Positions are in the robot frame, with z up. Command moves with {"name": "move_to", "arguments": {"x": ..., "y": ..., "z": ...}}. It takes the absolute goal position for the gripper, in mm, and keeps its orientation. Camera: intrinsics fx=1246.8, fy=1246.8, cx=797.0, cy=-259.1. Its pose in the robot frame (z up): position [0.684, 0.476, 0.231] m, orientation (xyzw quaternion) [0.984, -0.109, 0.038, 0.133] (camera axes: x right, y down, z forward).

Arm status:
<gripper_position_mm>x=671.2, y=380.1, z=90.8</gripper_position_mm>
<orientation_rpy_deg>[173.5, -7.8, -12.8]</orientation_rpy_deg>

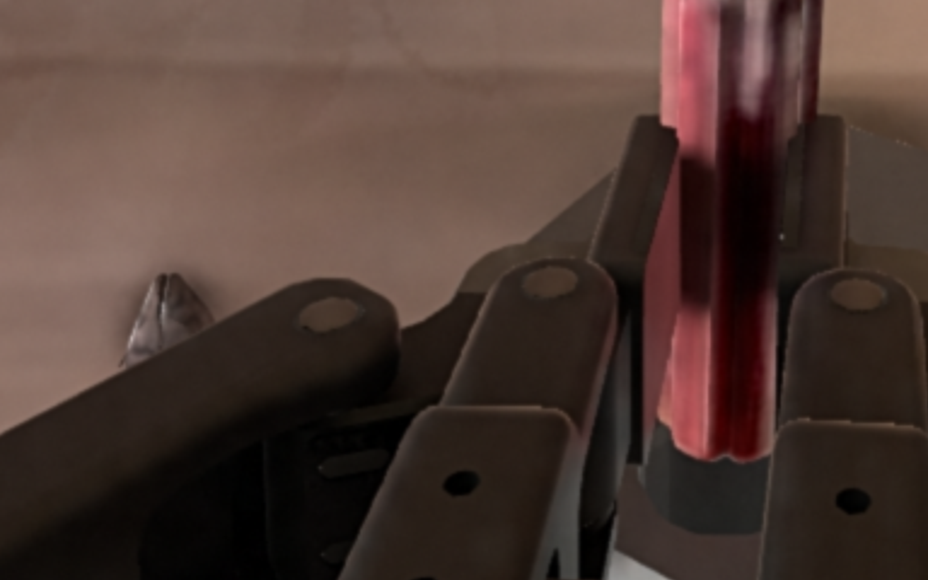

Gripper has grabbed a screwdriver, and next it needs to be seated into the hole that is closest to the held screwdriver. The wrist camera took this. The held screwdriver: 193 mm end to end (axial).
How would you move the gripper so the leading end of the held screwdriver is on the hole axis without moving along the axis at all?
{"name": "move_to", "arguments": {"x": 670.7, "y": 380.2, "z": 92.6}}
